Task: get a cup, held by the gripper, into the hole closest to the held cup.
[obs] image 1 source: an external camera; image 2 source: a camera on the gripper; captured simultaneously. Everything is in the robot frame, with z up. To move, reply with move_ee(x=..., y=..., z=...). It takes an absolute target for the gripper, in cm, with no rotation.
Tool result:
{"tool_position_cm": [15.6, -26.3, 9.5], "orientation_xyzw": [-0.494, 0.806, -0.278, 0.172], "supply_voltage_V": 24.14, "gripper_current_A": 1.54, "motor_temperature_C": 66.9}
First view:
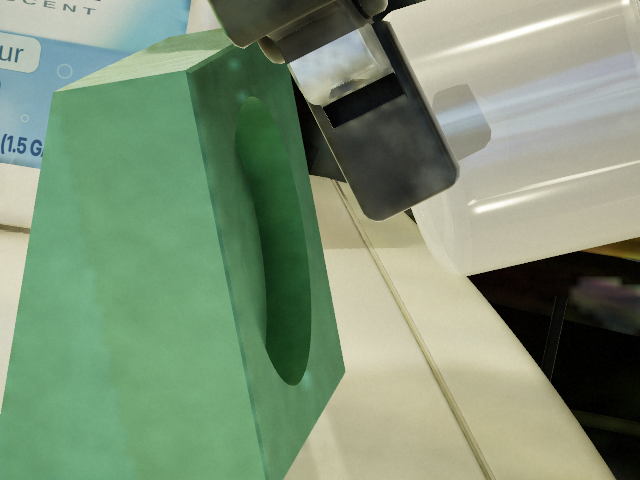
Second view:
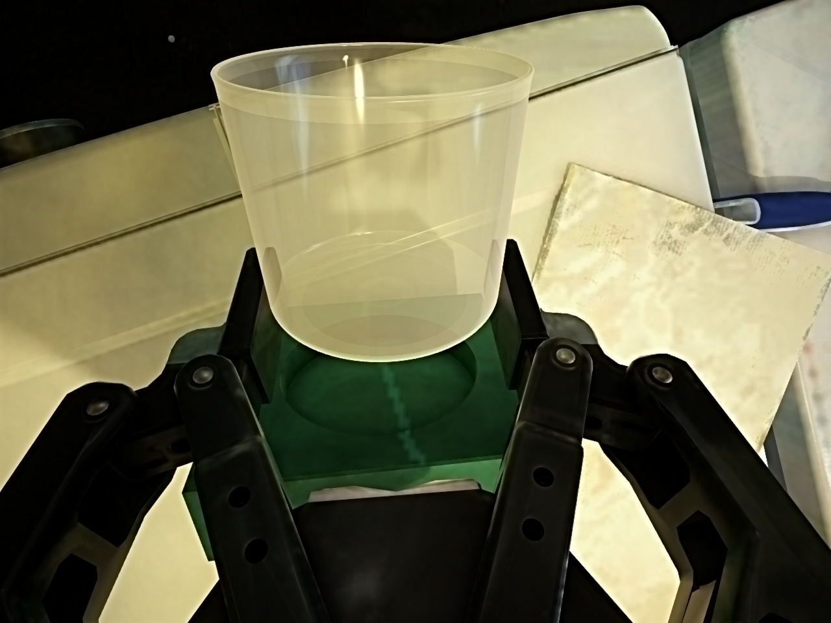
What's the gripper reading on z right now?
9.5 cm
